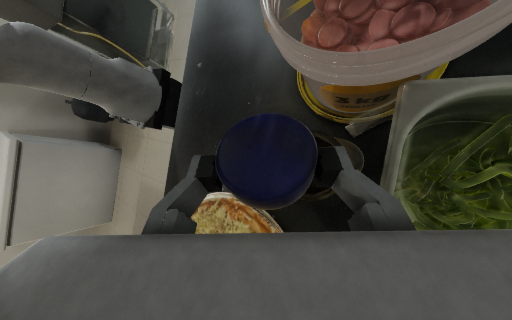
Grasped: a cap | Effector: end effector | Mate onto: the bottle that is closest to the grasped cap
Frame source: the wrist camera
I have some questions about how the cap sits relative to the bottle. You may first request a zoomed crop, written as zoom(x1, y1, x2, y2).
zoom(160, 40, 380, 260)
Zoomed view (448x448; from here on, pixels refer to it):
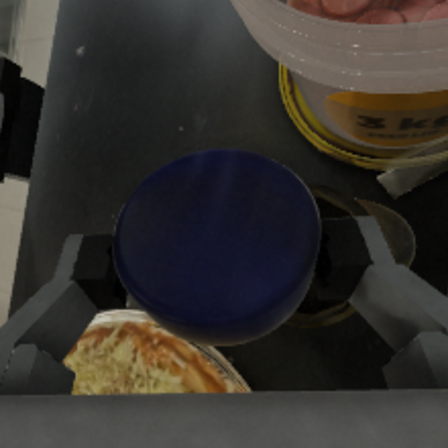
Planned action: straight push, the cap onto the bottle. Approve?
Not yet. Tilt the cap's back end 13° left and 27° down in the image, pivoting on its leading end. Move the cap 18.7 mm right and 0.9 mm up in the image. Then guide it straight on.
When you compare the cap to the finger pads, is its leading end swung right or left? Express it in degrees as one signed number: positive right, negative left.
4
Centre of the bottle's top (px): (292,253)
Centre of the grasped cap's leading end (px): (218,255)
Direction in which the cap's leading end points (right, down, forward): [0.18, 0.50, 0.85]
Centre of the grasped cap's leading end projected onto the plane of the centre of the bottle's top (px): (242,256)
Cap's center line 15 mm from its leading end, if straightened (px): (197,254)
